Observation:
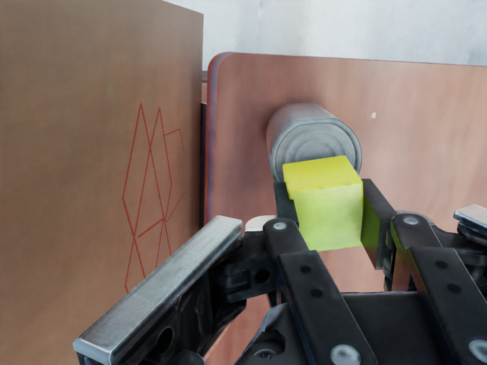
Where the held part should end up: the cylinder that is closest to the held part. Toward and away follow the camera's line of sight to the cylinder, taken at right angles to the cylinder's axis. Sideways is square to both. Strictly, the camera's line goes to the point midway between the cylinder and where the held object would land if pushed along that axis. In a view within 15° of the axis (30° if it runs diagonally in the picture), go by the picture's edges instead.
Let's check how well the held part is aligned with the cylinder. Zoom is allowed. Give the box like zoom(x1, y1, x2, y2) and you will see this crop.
zoom(190, 60, 420, 290)
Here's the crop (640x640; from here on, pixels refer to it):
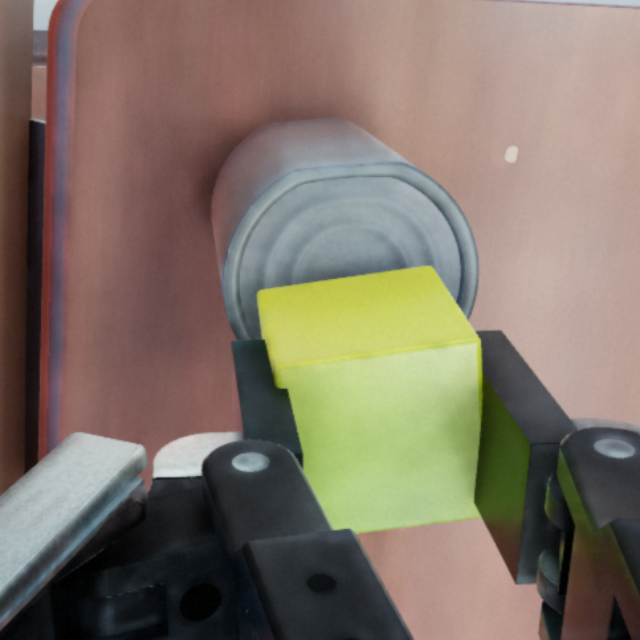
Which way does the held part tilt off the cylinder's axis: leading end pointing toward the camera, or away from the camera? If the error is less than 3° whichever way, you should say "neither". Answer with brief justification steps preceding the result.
If it were straight, the held part would be seen about 21° from end-on
It's seen about 28° from end-on
Its back end leans 28 - 21 = 7° away from the camera, so its leading end points toward the camera
So: toward
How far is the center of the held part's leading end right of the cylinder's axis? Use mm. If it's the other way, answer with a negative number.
-5.9
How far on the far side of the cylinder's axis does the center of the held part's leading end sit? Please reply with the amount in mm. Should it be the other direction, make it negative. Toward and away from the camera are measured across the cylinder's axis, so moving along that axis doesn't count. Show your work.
Leading end at x=350, y=358, cylinder at x=349, y=281
Gap along the axis ≈ 4.8 mm
Pushed straight on, it lands at x=346, y=349
Its miss has a component of 58.4 px away from the camera
Scale that way ≈ 5.53 px/mm
Offset = 58.4 / 5.53 = 10.6 mm
So: 10.6
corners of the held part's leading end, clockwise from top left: x=255, y=288, x=432, y=263, x=440, y=423, x=275, y=445
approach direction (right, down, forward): [0.02, -0.31, 0.95]
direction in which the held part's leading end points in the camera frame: [0.00, -0.43, 0.90]
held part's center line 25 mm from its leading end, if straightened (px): x=377, y=414
